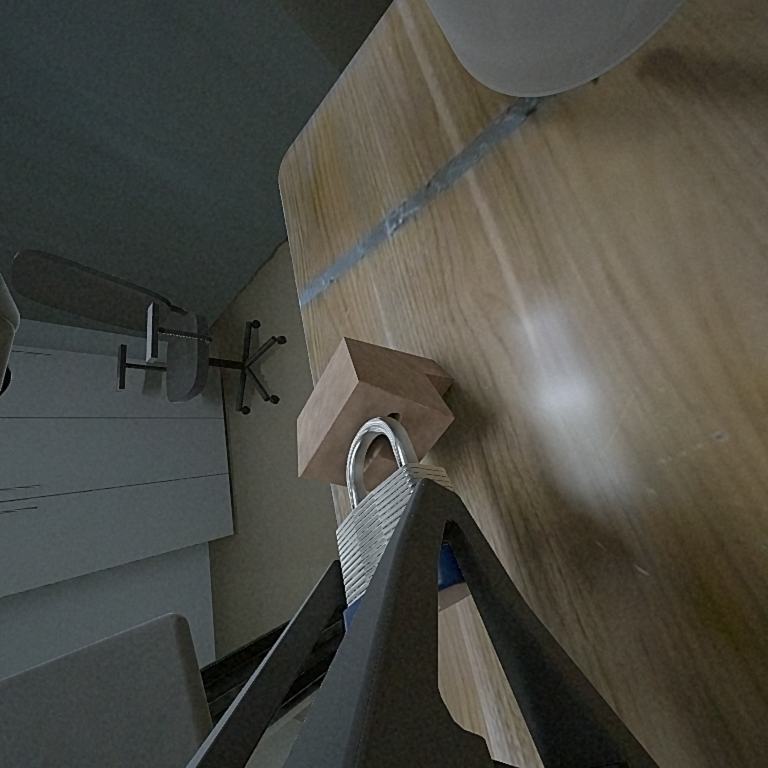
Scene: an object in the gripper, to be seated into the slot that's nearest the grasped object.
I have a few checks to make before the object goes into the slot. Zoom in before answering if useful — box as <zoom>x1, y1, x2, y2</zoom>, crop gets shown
<zoom>220, 310, 500, 590</zoom>
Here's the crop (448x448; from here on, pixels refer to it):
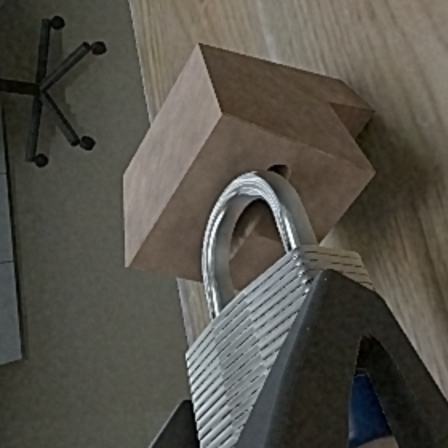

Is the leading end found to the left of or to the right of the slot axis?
Left

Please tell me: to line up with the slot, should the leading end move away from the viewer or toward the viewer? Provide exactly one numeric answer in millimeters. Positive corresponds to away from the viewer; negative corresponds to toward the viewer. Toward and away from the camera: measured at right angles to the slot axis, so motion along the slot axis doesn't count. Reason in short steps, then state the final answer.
Leading end at (233, 186), slot at (248, 216)
Gap along the axis ≈ 2.1 mm
Pushed straight in, it lands at (231, 182)
Its miss has a component of 37.4 px toward the viewer
Scale that way ≈ 2.42 px/mm
Offset = 37.4 / 2.42 = 15.5 mm
=> 15.5

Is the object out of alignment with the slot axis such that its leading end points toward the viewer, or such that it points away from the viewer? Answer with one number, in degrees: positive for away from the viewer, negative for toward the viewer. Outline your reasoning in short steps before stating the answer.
Leading end at (233, 186)
30 mm back along its center line: (259, 278)
If it were straight, that would be at (256, 264)
The difference has a component of 16.2 px away from the viewer
At about 2.63 px/mm, that's 16.2 / 2.63 = 6.2 mm
Its back end leans asin(6.2 / 30) = 12° that way, so its leading end points toward the viewer
=> -12
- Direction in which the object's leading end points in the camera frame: [-0.26, -0.68, 0.68]
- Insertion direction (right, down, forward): [-0.24, -0.53, 0.82]
